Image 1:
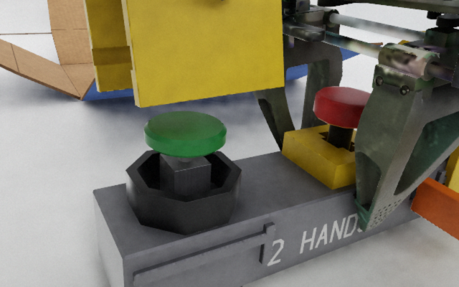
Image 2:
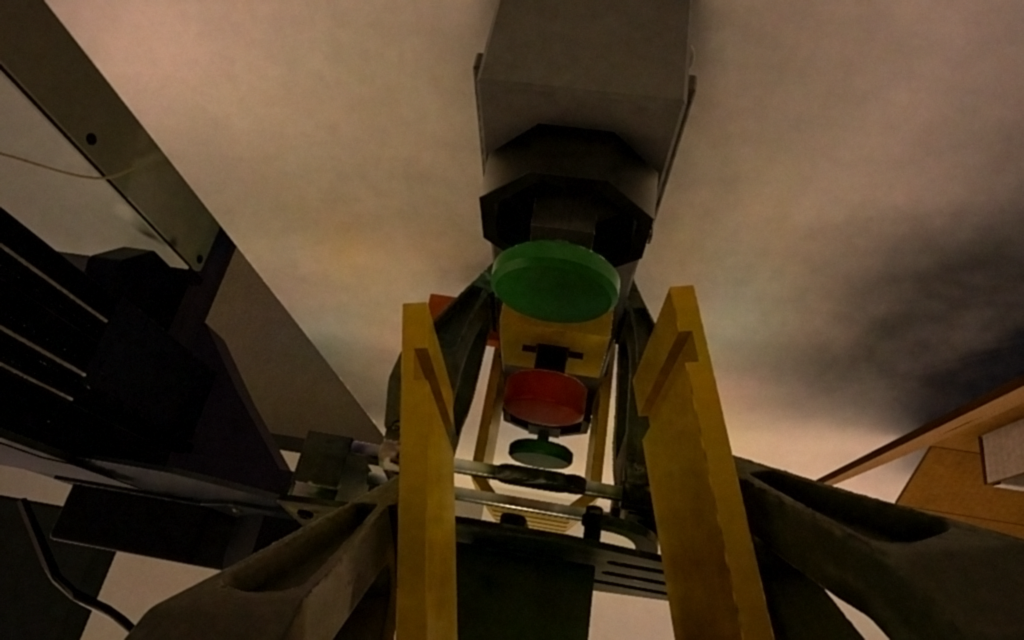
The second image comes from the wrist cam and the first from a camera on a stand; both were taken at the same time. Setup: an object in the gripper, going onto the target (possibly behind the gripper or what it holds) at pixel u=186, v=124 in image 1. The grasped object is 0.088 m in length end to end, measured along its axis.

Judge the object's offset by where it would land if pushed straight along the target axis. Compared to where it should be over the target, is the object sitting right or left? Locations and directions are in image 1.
left
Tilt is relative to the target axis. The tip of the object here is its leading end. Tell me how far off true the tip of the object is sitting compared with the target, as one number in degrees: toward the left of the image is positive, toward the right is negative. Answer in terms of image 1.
-7°
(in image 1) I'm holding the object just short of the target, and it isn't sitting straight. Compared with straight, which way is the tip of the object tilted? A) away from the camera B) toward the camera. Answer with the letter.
B
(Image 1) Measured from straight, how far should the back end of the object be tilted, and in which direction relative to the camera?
11°, toward the camera
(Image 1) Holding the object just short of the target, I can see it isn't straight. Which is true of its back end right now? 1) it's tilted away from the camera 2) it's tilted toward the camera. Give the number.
1
